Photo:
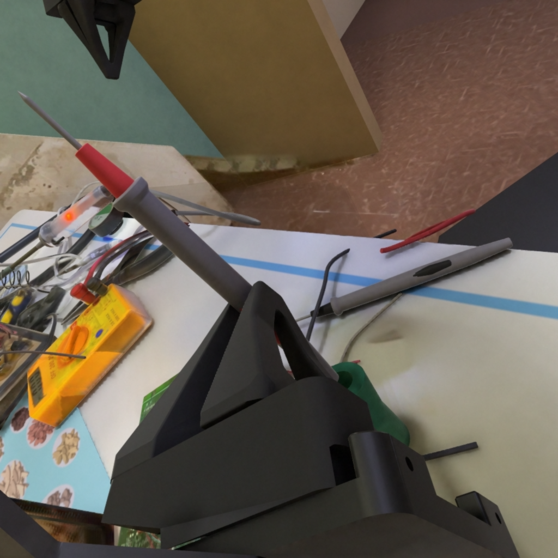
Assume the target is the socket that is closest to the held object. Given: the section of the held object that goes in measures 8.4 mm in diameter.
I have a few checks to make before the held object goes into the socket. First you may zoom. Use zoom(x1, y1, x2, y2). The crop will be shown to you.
zoom(290, 330, 390, 430)
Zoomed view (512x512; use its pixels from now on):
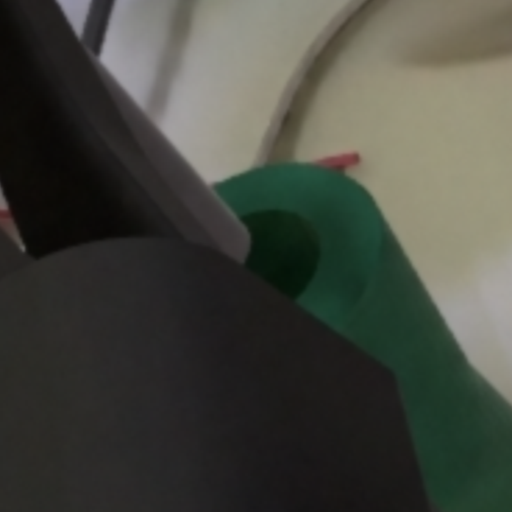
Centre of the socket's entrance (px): (250, 267)
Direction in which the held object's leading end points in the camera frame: [0.63, 0.63, 0.45]
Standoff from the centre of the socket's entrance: 7 mm
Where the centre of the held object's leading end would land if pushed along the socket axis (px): (259, 308)
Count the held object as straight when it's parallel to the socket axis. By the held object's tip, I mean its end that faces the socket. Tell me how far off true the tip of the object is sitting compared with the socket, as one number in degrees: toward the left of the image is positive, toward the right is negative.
-12°
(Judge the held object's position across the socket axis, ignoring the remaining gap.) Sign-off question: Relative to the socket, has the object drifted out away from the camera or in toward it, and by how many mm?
In toward the camera, 5 mm
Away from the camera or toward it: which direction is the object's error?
Toward the camera.
